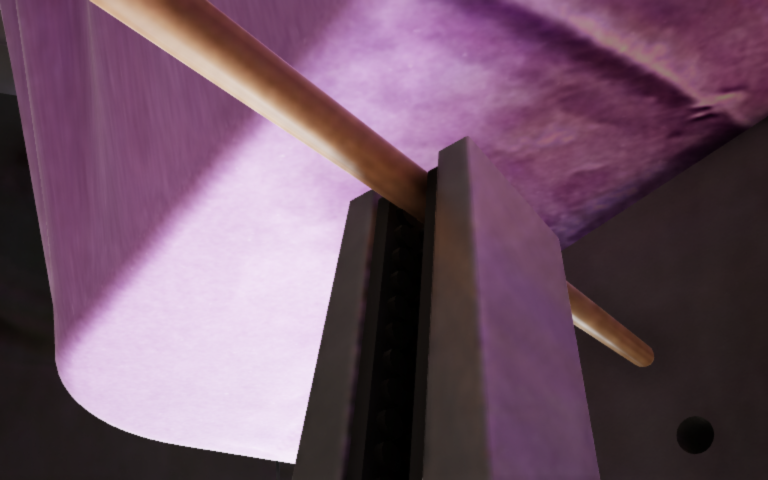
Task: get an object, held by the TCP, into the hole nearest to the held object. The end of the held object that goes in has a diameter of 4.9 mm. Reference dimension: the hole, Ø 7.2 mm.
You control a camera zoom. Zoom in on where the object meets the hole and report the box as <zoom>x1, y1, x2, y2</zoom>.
<zoom>528, 240, 768, 480</zoom>
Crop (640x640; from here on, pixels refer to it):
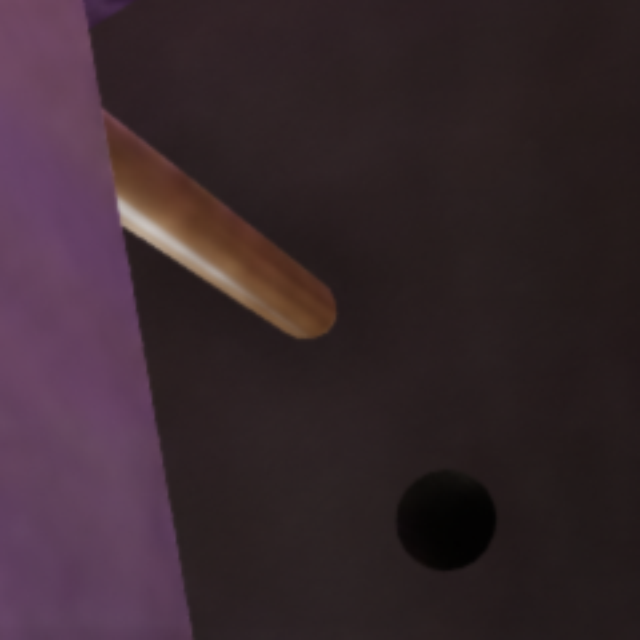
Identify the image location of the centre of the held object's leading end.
[316, 316]
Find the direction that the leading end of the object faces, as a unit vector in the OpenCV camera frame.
[0.61, 0.39, 0.69]
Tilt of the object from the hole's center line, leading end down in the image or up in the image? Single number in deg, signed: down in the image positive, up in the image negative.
0
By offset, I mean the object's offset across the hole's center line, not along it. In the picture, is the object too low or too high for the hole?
It's too high in the picture.
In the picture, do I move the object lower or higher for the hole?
Move it lower in the picture.
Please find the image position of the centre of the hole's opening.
[445, 519]
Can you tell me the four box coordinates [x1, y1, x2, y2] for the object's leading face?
[288, 288, 344, 344]
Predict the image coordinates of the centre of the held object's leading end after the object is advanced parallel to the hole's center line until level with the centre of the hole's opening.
[438, 403]
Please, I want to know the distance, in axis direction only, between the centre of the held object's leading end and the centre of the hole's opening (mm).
21
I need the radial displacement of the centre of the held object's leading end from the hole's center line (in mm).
9
